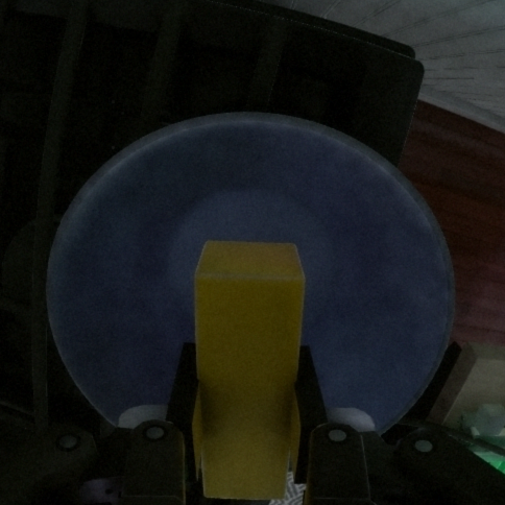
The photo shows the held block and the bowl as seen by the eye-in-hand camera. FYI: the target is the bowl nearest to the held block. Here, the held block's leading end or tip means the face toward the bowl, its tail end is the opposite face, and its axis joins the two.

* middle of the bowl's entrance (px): (248,334)
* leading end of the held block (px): (247,358)
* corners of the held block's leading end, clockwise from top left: (205,239), (296,242), (281,447), (209,445)
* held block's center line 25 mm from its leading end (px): (245,406)
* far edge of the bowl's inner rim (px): (244,471)
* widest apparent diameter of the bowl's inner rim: 396 px
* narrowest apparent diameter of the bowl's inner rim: 349 px
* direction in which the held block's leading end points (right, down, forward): [-0.03, -0.23, 0.97]
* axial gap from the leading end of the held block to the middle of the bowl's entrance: 30 mm
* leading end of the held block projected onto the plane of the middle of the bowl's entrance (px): (248,315)
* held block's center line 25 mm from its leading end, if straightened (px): (245,408)
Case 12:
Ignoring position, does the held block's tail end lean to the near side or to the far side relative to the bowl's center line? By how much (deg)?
near side, 1°
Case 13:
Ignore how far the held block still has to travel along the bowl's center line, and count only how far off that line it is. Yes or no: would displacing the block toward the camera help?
No
